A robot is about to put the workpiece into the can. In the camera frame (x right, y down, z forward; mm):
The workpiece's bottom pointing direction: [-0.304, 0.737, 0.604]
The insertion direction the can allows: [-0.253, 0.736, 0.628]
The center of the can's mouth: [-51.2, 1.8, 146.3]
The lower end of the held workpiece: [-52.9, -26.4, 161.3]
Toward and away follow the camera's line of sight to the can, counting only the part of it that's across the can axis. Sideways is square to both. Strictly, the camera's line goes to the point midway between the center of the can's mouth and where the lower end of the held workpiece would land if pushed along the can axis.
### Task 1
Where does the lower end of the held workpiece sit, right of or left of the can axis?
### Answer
Right
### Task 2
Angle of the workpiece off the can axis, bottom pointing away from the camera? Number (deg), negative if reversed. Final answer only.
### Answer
0
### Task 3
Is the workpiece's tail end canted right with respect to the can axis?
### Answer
Yes
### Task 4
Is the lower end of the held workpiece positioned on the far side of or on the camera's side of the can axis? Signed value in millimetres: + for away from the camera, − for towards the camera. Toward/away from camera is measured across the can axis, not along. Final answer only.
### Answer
30
